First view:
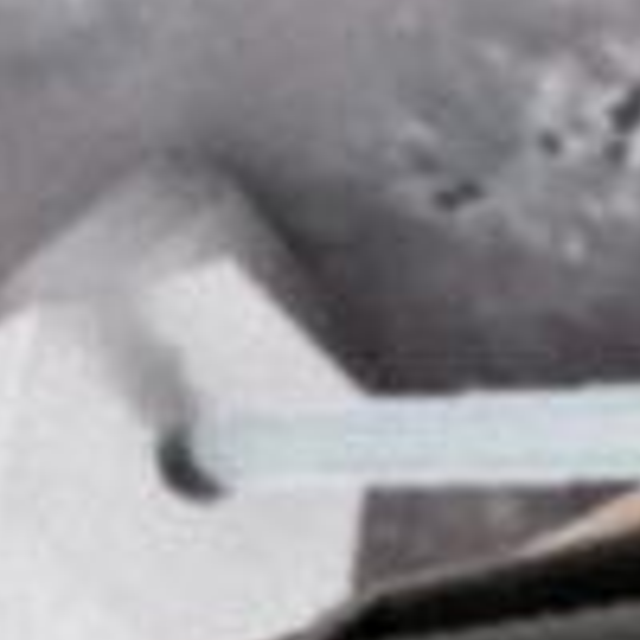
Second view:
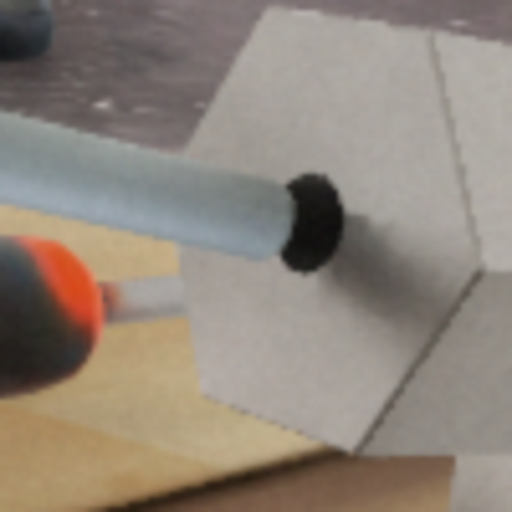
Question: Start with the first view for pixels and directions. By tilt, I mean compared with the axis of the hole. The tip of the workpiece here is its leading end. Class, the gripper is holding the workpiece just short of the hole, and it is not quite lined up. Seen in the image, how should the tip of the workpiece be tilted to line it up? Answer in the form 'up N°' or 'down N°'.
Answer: down 12°
